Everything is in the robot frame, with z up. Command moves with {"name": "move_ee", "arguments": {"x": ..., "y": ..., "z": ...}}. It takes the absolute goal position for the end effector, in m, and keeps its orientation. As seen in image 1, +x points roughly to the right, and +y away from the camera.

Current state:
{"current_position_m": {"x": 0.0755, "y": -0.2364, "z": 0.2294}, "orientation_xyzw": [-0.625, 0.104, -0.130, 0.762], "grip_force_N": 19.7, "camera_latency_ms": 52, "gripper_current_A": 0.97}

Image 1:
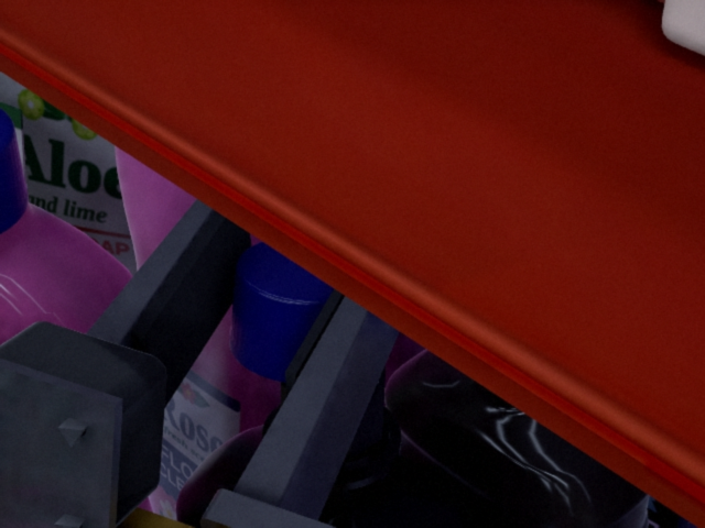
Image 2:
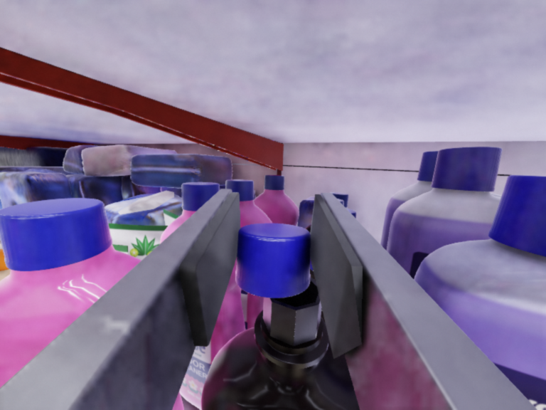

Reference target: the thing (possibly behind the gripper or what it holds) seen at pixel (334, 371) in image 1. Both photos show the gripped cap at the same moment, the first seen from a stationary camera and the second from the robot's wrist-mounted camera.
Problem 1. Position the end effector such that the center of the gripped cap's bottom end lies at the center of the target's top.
{"name": "move_ee", "arguments": {"x": 0.0835, "y": -0.2391, "z": 0.2252}}
